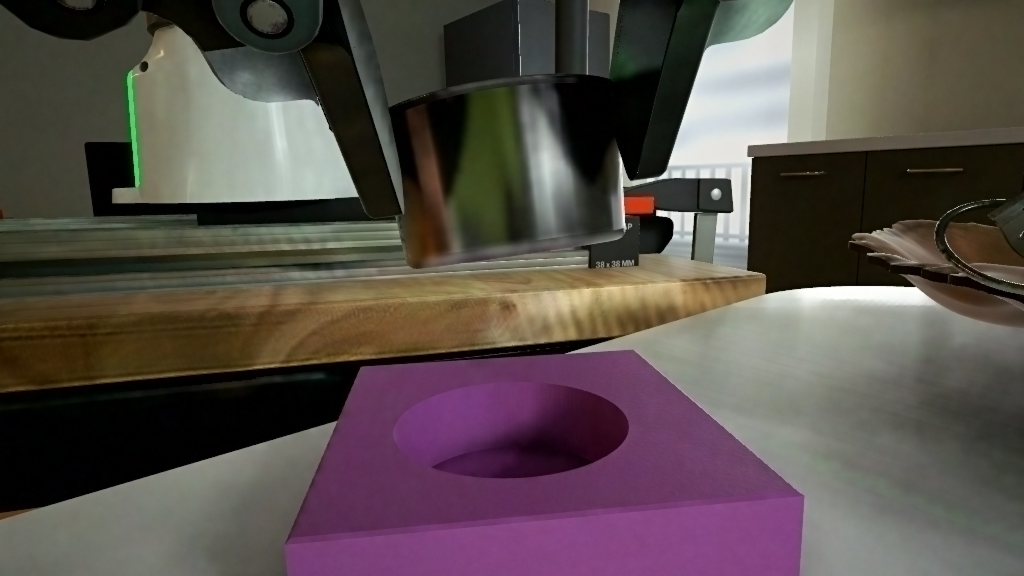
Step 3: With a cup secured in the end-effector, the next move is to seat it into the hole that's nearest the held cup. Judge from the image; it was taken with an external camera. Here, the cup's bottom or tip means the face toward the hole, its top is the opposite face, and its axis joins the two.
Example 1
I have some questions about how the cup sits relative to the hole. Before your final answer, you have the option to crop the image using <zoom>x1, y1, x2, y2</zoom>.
<zoom>190, 16, 750, 576</zoom>
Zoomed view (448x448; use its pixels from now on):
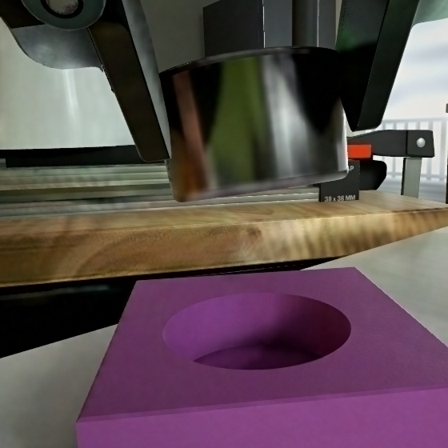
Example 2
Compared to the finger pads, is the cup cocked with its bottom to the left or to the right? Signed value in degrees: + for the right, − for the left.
0
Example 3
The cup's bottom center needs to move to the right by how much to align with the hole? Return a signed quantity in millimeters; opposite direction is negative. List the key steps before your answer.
Bottom at [261, 191], hole at [257, 323]
Gap along the axis ≈ 37.3 mm
Pushed straight in, it lands at [264, 318]
Its miss has a component of 8.0 px to the right
Scale that way ≈ 3.48 px/mm
Offset = 8.0 / 3.48 = 2.3 mm
Final answer: -2.3
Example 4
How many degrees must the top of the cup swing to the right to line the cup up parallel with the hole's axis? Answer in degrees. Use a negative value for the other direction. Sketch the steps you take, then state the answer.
Bottom at [261, 191]
30 mm back along its center line: [245, 82]
If it were straight, that would be at [258, 78]
The difference has a component of 12.9 px to the left
At about 3.71 px/mm, that's 12.9 / 3.71 = 3.5 mm
Its top leans asin(3.5 / 30) = 7° that way, so its bottom points to the right
Final answer: 7
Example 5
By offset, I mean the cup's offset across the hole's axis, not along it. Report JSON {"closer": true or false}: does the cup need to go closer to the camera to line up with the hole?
{"closer": true}
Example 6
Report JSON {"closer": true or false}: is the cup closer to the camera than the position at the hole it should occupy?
{"closer": false}
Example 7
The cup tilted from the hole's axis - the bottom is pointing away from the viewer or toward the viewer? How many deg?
Toward, 6 deg
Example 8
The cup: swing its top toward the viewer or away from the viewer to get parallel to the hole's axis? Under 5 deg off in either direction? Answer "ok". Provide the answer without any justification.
Toward
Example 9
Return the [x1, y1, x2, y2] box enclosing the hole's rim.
[162, 292, 350, 369]
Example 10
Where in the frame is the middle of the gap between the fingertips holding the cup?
[254, 119]
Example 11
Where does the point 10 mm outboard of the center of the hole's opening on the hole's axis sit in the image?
[255, 290]
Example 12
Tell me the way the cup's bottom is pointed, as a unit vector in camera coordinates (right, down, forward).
[0.14, 0.99, 0.07]
